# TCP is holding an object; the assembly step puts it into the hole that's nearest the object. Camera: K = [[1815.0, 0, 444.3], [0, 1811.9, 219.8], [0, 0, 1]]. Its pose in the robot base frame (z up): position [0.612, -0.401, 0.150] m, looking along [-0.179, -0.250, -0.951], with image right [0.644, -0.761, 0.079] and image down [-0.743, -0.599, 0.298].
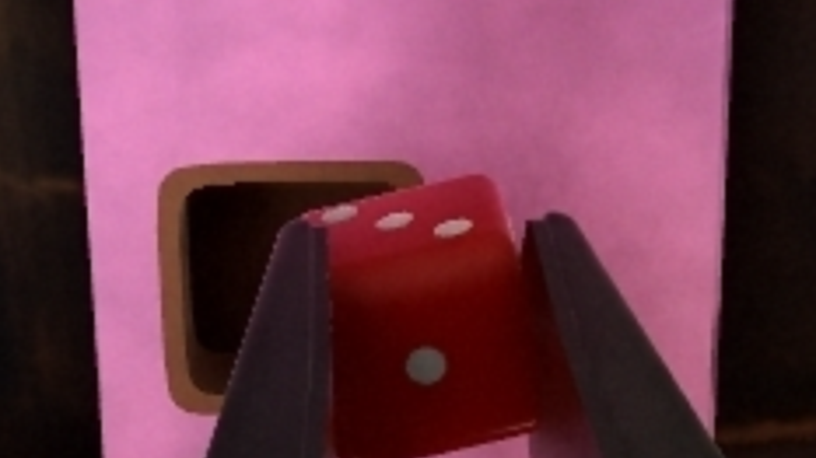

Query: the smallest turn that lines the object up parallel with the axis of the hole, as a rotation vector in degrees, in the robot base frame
[-2, 3, 0]
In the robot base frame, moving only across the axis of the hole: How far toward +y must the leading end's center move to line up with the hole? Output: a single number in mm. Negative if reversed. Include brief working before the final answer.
Move to the right ≈ -8.8 mm, along [0.70, -0.72, 0.00]
Move away from the viewer ≈ 3.7 mm, along [-0.72, -0.70, 0.00]
y: -8.8 × -0.72 + 3.7 × -0.7 = 3.7 mm
=> +3.7
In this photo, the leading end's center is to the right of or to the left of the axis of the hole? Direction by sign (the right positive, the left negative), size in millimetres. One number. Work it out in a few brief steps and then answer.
Leading end at (413, 277), hole at (295, 290)
Gap along the axis ≈ 10.0 mm
Pushed straight in, it lands at (405, 234)
Its miss has a component of 114.6 px to the right
Scale that way ≈ 12.95 px/mm
Offset = 114.6 / 12.95 = 8.8 mm
=> +8.8
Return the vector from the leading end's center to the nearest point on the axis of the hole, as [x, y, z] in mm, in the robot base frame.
[-8.8, 3.8, 0.0]
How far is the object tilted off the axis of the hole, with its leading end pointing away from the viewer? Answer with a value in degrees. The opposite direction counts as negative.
-3
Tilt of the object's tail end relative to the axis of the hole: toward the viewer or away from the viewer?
Away
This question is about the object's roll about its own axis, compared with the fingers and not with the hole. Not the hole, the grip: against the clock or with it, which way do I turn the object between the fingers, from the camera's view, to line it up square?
with
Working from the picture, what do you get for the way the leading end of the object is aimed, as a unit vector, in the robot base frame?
[0.05, 0.03, -1.00]
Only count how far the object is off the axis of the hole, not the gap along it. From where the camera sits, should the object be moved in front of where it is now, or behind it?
behind
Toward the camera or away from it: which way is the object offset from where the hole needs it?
Toward
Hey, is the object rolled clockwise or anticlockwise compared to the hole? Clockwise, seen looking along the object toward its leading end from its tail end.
Anticlockwise
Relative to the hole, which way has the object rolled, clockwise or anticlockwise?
Anticlockwise
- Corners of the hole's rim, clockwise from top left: (176, 185), (406, 179), (408, 390), (187, 397)
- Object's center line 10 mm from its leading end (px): (421, 334)
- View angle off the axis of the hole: 20°
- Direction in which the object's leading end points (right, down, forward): [-0.07, -0.35, 0.93]
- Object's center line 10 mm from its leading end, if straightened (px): (423, 326)
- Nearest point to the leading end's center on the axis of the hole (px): (295, 336)
